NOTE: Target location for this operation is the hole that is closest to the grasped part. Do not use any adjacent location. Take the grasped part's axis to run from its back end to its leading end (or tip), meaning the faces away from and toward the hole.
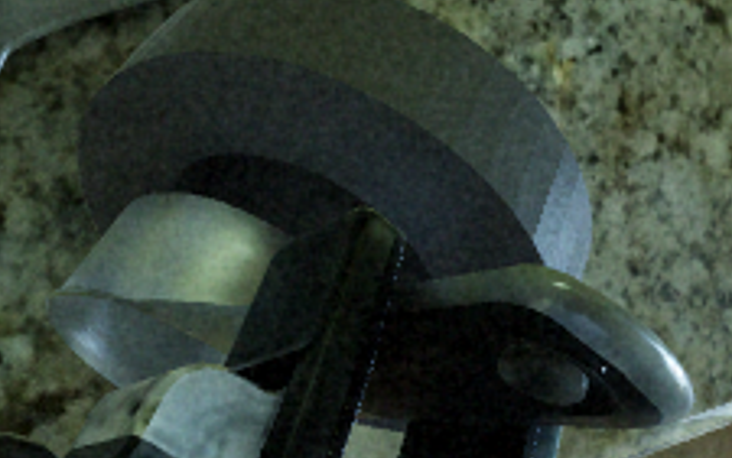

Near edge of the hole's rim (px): (347, 190)
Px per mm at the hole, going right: 4.9

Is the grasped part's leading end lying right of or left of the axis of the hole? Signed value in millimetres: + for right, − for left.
-8.4

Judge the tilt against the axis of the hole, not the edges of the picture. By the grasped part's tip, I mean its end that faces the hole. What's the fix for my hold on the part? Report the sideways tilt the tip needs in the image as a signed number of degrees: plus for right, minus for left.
4°
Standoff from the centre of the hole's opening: 6.3 mm
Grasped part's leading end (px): (244, 272)

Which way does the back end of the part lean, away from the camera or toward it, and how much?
Away from the camera, 9 degrees.
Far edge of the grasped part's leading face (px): (220, 311)
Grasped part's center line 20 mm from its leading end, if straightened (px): (194, 349)
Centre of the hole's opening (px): (293, 270)
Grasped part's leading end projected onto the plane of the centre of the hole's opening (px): (258, 250)
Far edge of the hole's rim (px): (252, 332)
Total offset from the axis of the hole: 8.4 mm
